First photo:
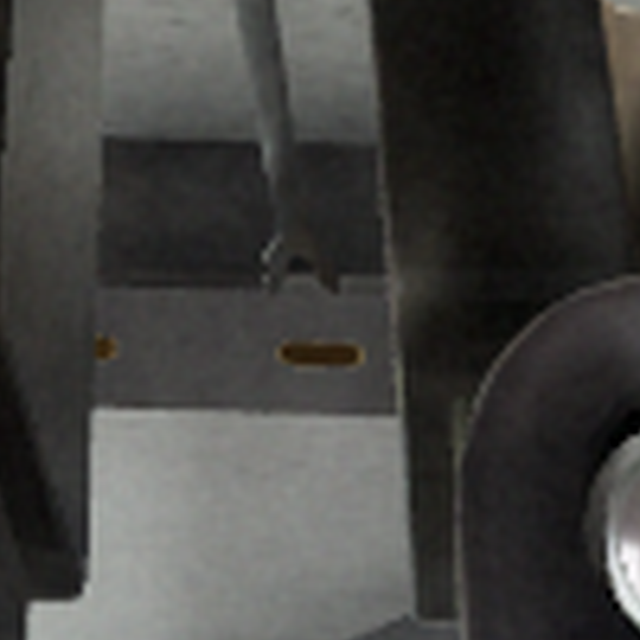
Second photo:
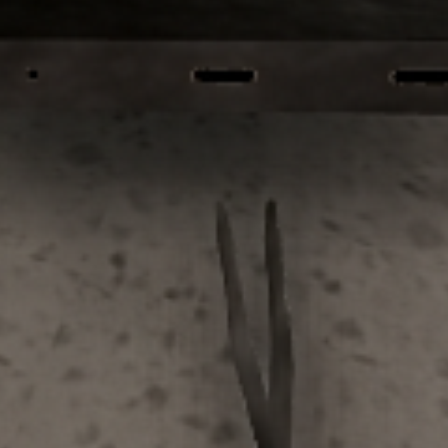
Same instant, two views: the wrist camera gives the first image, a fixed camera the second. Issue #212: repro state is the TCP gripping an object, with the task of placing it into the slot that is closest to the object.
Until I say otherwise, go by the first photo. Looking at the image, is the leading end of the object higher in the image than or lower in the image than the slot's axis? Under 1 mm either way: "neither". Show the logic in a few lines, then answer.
Leading end at (303, 290), slot at (320, 354)
Gap along the axis ≈ 18.2 mm
Pushed straight in, it lands at (303, 280)
Its miss has a component of 74.0 px up in the image
Scale that way ≈ 11.24 px/mm
Offset = 74.0 / 11.24 = 6.6 mm
Answer: Higher

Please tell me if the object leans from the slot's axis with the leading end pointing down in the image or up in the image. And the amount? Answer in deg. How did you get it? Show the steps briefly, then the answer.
Leading end at (303, 290)
50 mm back along its center line: (288, 204)
If it were straight, that would be at (302, 326)
The difference has a component of 121.2 px up in the image
At about 13.98 px/mm, that's 121.2 / 13.98 = 8.7 mm
Its back end leans asin(8.7 / 50) = 10° that way, so its leading end points down in the image
Answer: Down, 10°

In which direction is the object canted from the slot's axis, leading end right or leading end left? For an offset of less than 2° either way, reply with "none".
none
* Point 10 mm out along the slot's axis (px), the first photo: (320, 362)
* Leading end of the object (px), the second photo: (245, 202)
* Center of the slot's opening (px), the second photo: (223, 75)
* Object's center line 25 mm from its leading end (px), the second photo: (266, 389)
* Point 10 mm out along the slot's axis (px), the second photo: (227, 116)
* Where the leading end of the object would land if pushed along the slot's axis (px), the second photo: (235, 118)
